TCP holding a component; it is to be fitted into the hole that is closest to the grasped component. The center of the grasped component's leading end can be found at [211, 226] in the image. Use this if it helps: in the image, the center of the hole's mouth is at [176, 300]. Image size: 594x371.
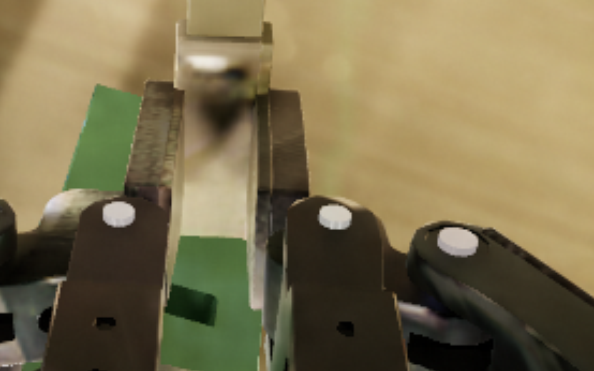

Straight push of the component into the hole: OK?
Not yet. Tilt the component's back end 12 degrees right and 4 degrees farther from the camera, pivoting on its leading end. Roll it 7 degrees clockwise, as seen from its back end. Move the component 1.2 mm left and 1.4 mm farther from the camera. Then push it straight in.

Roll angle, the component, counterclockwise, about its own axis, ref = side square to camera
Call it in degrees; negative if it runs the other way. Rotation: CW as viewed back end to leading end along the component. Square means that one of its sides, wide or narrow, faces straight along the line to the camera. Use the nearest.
3

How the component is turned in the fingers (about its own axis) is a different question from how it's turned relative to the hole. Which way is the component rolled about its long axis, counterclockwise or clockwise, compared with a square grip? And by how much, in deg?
Counterclockwise, 2 degrees
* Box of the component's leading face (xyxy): [169, 211, 254, 241]
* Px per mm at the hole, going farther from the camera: 3.7
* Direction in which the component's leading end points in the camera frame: [-0.02, 0.77, 0.64]
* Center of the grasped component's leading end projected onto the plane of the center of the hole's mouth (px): [180, 307]
